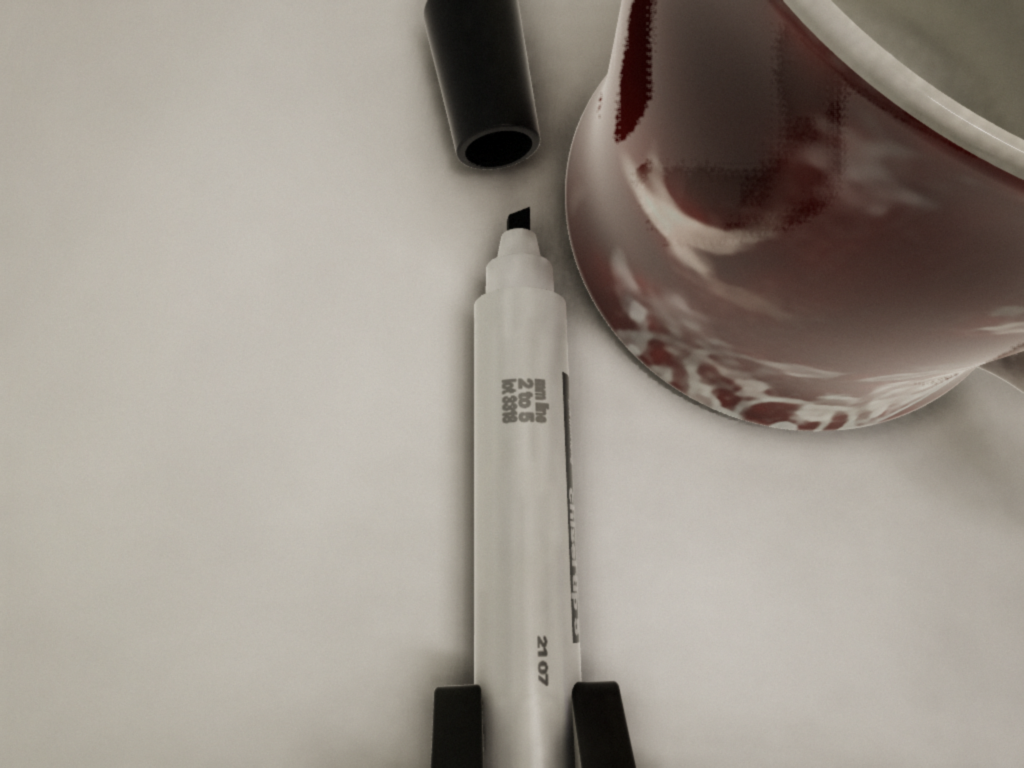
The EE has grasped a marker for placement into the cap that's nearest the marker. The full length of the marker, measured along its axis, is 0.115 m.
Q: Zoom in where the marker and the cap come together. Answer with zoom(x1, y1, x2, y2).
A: zoom(320, 30, 620, 330)
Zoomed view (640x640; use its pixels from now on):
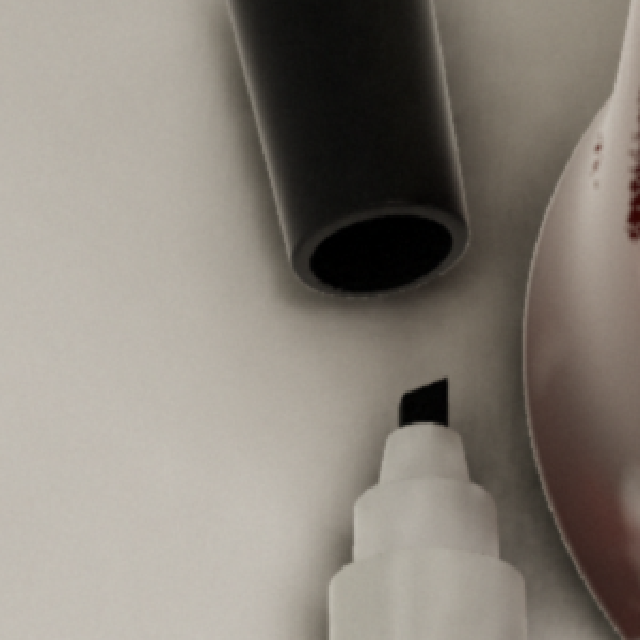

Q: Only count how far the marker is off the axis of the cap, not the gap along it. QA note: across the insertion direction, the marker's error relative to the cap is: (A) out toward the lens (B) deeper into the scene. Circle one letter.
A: A

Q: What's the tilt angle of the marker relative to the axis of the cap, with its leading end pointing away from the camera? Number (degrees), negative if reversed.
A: 6

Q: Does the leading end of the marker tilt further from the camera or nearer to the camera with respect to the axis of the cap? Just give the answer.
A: Further

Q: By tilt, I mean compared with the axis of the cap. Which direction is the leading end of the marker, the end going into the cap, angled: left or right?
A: right

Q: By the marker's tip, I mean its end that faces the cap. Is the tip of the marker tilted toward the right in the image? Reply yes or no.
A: yes

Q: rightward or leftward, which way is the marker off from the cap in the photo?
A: rightward

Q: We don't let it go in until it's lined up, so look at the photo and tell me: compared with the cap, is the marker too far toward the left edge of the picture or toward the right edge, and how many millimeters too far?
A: Toward the right edge, 2.0 mm

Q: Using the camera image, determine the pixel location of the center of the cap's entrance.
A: (380, 253)

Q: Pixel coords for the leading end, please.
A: (428, 383)

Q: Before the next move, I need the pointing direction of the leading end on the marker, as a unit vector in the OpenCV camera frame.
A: [-0.02, -0.96, 0.29]

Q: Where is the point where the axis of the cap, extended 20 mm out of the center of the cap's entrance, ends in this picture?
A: (419, 456)

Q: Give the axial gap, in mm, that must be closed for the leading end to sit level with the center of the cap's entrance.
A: 14.0 mm

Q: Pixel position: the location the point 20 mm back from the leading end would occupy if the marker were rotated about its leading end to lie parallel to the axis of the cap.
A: (469, 597)
